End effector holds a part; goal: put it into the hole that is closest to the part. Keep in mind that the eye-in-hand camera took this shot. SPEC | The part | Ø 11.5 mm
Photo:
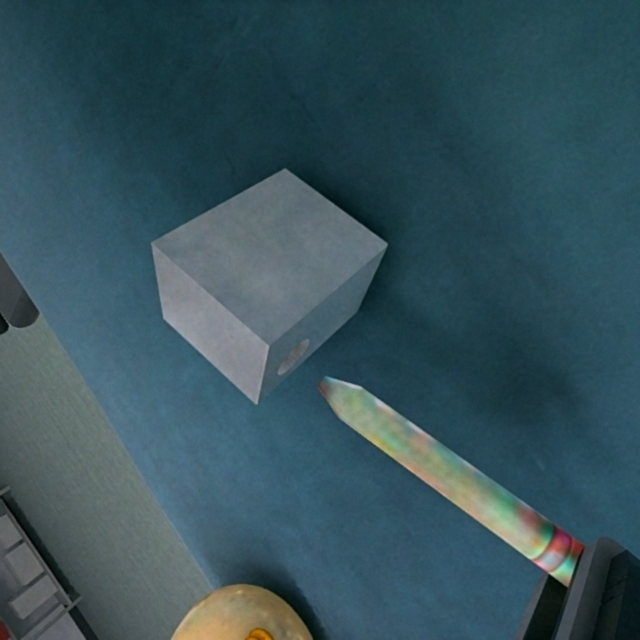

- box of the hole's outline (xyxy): [277, 338, 309, 375]
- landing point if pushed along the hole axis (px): (291, 355)
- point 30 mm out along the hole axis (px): (364, 418)
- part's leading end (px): (321, 381)
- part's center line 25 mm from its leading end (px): (388, 430)
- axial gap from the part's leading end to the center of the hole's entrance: 12.8 mm
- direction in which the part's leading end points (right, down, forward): [-0.80, -0.55, 0.25]
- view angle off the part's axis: 80°
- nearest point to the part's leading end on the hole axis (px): (323, 382)

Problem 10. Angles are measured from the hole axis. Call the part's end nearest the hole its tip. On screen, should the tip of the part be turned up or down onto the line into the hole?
up
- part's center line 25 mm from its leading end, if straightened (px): (384, 436)
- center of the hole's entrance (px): (293, 357)
